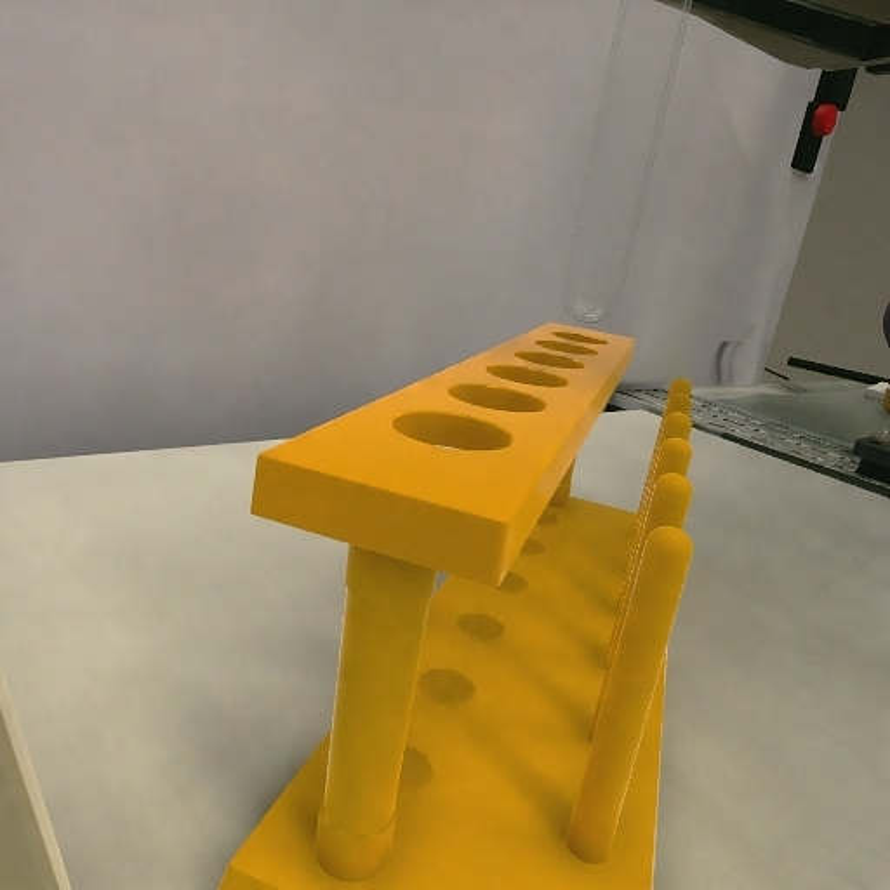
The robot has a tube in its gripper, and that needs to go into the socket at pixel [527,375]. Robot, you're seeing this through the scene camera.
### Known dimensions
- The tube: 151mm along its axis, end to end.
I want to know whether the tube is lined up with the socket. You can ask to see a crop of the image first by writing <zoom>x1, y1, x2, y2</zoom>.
<zoom>350, 100, 820, 570</zoom>
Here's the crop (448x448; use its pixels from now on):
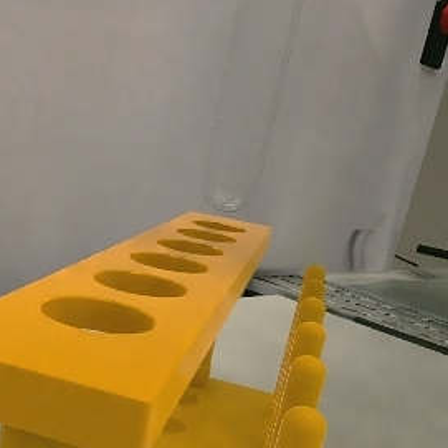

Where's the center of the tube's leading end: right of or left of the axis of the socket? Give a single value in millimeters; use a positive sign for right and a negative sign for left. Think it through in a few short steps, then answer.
Bottom at (223, 211), socket at (169, 262)
Gap along the axis ≈ 16.7 mm
Pushed straight in, it lands at (210, 272)
Its miss has a component of 42.3 px right
Scale that way ≈ 3.64 px/mm
Offset = 42.3 / 3.64 = 11.6 mm
Final answer: 11.6

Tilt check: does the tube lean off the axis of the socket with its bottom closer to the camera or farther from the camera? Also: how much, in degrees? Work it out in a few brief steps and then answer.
If it were straight, the tube would be seen about 84° from end-on
It's seen about 83° from end-on
Its top leans 84 - 83 = 1° closer to the camera, so its bottom points farther from the camera
Final answer: farther, 1 deg

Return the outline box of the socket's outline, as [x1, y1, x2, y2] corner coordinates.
[130, 252, 208, 272]

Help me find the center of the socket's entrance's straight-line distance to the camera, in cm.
18.7 cm

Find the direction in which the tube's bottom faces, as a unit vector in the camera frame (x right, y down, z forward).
[-0.16, 0.93, 0.33]

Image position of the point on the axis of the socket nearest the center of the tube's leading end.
(180, 202)
